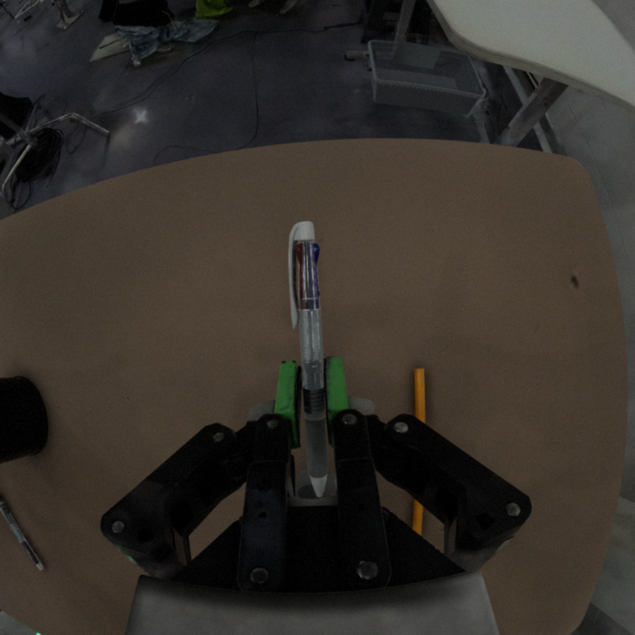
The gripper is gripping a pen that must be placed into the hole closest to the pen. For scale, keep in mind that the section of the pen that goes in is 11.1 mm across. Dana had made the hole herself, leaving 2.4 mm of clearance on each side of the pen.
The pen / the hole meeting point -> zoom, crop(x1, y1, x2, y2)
crop(260, 430, 360, 530)
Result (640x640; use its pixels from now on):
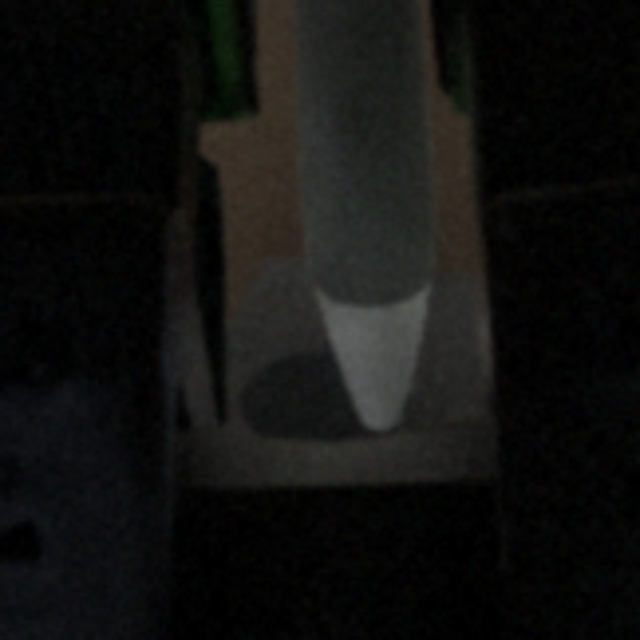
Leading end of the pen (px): x=380, y=420
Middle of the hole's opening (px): x=327, y=398
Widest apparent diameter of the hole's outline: 179 px
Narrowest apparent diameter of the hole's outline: 101 px
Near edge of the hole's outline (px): x=330, y=451
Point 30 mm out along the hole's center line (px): x=305, y=115
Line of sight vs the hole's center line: 54°
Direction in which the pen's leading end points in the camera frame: [0.05, 0.99, 0.12]

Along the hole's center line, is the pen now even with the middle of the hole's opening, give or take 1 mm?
Yes
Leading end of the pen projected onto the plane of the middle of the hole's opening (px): x=381, y=423

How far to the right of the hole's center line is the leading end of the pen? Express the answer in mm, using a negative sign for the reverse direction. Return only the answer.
4.5

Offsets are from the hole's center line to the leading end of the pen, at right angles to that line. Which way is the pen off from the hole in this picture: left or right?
right

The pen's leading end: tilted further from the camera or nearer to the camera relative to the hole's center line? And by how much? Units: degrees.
Further, 1°

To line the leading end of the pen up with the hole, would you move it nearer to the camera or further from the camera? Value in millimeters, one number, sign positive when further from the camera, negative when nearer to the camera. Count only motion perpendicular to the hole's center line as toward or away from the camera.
4.4

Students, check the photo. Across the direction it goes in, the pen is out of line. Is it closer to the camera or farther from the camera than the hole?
Closer
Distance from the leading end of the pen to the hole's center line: 6.3 mm
